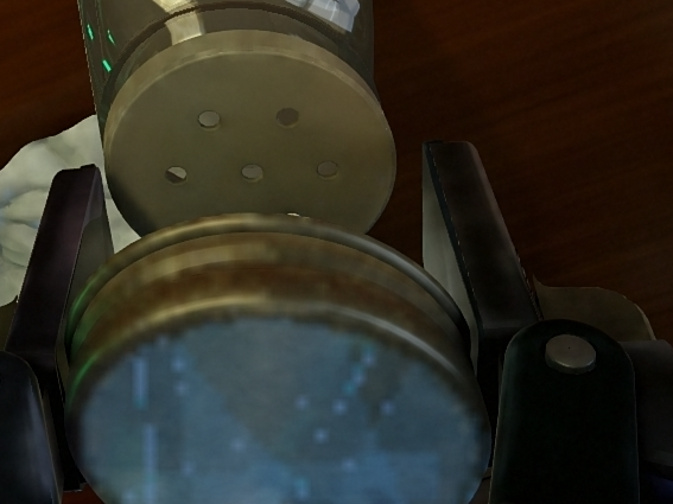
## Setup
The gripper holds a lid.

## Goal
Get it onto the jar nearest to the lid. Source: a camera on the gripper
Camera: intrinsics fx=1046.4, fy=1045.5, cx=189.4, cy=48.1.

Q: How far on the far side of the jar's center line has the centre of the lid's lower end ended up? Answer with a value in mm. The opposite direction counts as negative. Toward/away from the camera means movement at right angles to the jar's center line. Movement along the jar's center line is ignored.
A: -0.6
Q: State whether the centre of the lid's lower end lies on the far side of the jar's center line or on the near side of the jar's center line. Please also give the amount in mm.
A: near side, 0.6 mm
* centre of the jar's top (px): (253, 172)
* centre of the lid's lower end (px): (269, 363)
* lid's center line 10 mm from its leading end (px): (273, 440)
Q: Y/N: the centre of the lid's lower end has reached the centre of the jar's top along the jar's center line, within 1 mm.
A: no
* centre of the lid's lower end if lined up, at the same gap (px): (287, 363)
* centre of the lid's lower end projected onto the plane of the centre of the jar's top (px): (239, 171)
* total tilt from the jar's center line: 5°
